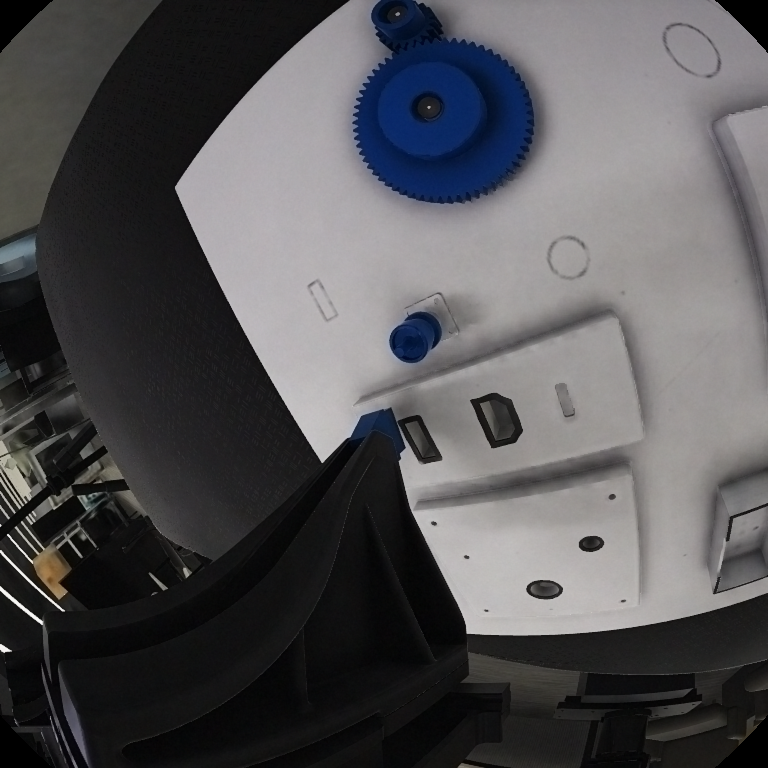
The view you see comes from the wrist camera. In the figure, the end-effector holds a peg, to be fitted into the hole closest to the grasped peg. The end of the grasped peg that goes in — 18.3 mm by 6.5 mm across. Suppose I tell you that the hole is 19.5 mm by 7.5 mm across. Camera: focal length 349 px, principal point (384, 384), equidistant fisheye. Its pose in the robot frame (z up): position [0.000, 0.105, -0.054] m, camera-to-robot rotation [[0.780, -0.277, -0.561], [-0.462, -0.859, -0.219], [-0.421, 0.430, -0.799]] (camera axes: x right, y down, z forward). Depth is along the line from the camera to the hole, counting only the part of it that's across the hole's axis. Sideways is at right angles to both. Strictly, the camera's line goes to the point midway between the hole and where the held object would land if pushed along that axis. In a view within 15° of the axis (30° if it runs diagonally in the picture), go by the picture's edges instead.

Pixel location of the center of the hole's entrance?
(420, 440)
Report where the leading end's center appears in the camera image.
(392, 429)
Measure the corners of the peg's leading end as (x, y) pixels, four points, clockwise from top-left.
(378, 411), (391, 407), (406, 448), (392, 451)
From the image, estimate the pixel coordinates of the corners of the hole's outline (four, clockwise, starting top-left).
(403, 424), (417, 420), (436, 456), (422, 459)
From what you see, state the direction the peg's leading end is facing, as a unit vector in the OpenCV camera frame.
[0.42, -0.18, 0.89]
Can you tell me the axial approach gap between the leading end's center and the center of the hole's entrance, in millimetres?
7.4
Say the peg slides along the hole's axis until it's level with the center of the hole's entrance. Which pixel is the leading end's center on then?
(398, 420)
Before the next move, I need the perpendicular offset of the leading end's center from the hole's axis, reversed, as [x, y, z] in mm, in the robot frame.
[4.8, -11.9, 0.0]
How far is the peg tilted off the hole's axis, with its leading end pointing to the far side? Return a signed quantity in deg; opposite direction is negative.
14
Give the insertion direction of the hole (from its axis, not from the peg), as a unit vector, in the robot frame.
[0.00, 0.00, -1.00]
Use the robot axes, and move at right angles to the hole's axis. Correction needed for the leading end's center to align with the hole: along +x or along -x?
+x
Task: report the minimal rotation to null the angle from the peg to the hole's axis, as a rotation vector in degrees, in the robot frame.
[14, -7, 0]
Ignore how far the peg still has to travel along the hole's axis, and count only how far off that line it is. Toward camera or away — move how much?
2.8 mm away from the camera.
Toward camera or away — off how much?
2.8 mm toward the camera.
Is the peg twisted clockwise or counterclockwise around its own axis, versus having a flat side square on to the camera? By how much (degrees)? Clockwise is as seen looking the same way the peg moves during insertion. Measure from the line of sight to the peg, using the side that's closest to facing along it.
19° clockwise
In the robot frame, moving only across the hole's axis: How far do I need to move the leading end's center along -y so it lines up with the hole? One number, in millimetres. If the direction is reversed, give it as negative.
11.9
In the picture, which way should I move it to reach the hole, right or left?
right
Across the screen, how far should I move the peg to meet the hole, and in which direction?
12.5 mm to the right
